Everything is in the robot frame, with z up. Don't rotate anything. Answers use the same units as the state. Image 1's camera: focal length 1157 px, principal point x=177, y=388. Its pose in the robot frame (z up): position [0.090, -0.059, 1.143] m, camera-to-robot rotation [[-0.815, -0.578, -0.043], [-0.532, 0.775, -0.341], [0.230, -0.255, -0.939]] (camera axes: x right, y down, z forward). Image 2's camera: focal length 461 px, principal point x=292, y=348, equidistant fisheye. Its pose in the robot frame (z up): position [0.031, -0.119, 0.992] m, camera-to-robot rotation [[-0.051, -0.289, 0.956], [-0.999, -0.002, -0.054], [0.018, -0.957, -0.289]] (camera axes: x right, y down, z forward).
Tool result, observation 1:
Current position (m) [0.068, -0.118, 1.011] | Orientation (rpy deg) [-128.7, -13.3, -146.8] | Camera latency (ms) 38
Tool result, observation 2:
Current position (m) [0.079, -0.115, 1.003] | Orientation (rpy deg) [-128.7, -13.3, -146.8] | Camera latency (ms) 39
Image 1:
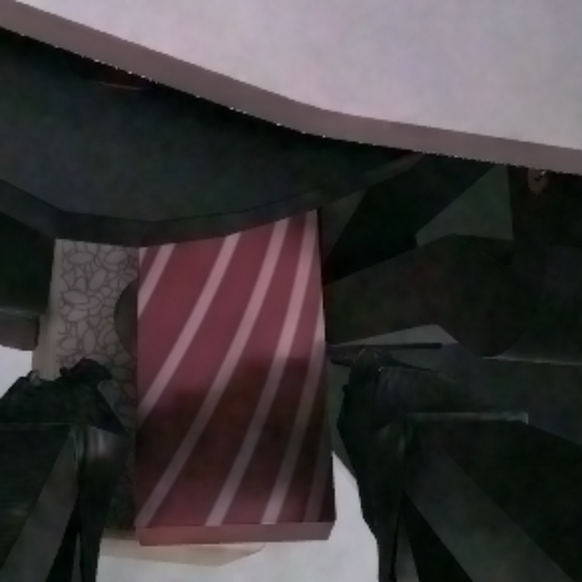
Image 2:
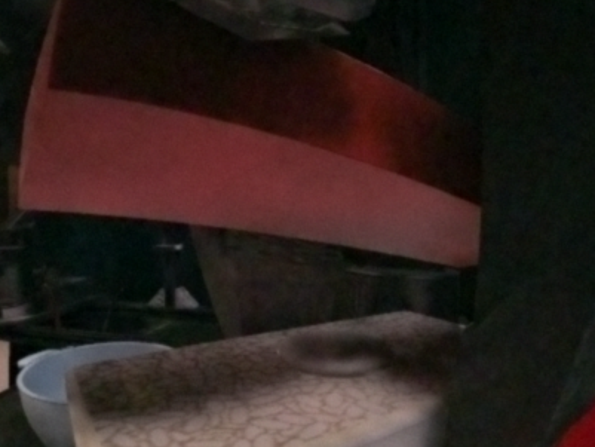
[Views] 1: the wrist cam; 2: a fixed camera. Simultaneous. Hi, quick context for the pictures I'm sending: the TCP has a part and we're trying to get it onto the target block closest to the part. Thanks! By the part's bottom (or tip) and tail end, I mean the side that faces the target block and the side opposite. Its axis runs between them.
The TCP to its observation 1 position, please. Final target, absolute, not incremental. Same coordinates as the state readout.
[0.068, -0.118, 1.011]
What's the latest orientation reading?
[-128.7, -13.3, -146.8]
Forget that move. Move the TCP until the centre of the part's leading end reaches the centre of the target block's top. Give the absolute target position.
[0.084, -0.113, 0.986]
